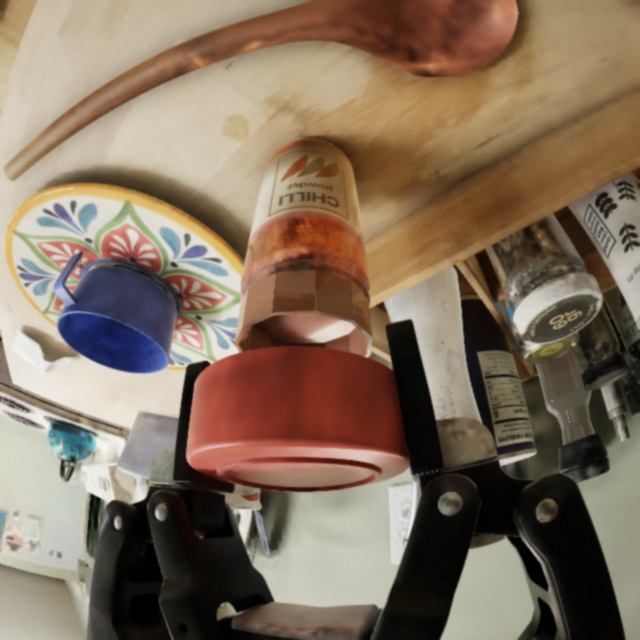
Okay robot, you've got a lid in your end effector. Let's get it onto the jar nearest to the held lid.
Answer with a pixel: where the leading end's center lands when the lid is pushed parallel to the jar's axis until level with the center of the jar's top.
(301, 319)

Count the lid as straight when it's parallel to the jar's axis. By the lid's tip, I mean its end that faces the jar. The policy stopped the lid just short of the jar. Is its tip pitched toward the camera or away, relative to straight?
Its tip is pitched away from the camera.

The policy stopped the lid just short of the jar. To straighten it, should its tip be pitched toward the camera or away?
Its tip should be pitched toward the camera.

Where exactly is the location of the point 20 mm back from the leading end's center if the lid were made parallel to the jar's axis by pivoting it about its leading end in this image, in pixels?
(298, 478)

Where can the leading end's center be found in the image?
(299, 404)

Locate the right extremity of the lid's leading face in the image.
(402, 403)

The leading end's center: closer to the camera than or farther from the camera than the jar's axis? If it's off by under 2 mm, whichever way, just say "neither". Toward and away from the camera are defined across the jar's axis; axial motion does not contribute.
Closer

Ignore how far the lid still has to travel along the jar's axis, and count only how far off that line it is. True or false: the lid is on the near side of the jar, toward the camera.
True

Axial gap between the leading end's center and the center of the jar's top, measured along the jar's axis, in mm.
27 mm

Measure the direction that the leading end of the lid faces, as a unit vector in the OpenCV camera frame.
[-0.02, -0.78, 0.63]

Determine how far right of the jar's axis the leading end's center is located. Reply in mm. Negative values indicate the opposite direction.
-1

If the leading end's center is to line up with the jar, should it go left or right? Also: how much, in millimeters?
Right, 1 mm

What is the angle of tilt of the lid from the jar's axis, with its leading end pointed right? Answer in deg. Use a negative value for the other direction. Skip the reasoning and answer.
0

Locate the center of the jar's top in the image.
(303, 350)

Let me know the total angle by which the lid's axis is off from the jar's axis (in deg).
5°
